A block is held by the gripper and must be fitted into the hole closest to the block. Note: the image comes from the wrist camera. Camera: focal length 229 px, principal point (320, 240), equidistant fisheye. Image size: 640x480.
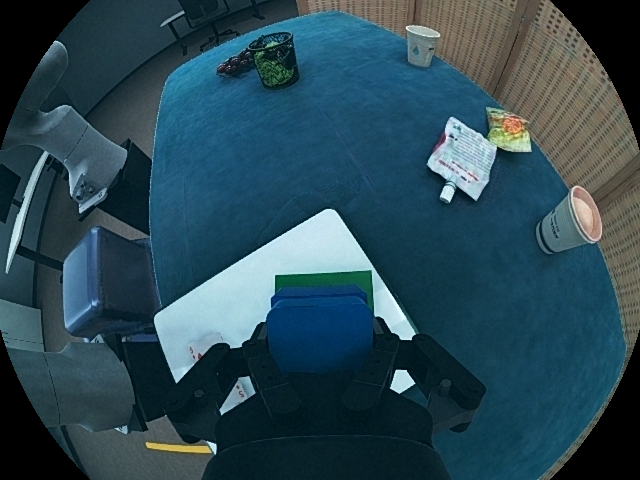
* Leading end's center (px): (320, 323)
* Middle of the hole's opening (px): (323, 322)
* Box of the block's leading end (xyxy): [279, 283, 358, 357]
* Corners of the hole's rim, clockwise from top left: (286, 287), (358, 284), (361, 357), (287, 357)
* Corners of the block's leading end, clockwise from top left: (279, 287), (357, 283), (358, 353), (285, 357)
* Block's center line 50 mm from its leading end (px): (321, 348)
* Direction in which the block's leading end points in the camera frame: [0.00, 0.03, 1.00]

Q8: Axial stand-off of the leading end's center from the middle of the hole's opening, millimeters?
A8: Unclear when looking along the axis: probably 0 to 21 mm. A side view would settle it.
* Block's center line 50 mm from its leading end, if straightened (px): (310, 325)
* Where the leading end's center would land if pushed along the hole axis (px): (323, 322)

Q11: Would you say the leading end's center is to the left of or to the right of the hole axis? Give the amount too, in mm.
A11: Right, 0.2 mm

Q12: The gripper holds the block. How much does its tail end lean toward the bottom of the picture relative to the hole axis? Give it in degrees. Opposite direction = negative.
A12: 17

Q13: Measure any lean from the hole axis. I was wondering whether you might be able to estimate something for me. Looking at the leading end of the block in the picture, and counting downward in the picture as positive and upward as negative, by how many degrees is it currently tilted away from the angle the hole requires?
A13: -17°

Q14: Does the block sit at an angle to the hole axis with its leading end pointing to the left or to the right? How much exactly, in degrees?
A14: Left, 7 degrees

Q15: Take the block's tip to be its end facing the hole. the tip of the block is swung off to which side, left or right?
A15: left

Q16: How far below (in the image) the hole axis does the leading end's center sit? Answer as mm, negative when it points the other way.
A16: 0.3
